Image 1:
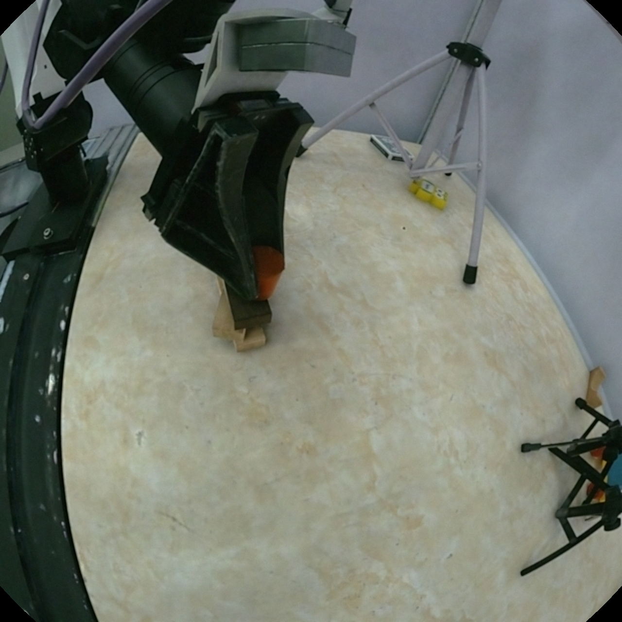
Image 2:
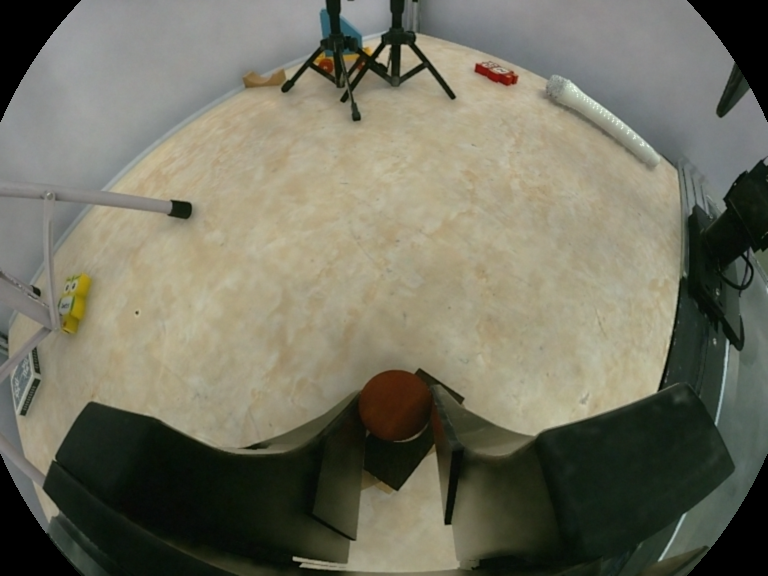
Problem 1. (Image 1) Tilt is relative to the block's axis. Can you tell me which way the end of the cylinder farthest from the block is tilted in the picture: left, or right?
Right
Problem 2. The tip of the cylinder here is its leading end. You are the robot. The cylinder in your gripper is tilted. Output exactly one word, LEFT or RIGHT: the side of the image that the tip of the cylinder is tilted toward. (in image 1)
LEFT
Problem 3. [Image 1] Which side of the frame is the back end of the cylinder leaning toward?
Right
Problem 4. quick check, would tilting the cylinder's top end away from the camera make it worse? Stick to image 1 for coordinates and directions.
yes
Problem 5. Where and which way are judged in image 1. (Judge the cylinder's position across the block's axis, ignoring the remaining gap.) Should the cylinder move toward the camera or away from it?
away
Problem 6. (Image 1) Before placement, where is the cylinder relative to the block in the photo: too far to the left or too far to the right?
It's too far to the right.
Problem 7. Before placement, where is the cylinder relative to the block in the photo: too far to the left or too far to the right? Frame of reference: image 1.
It's too far to the right.
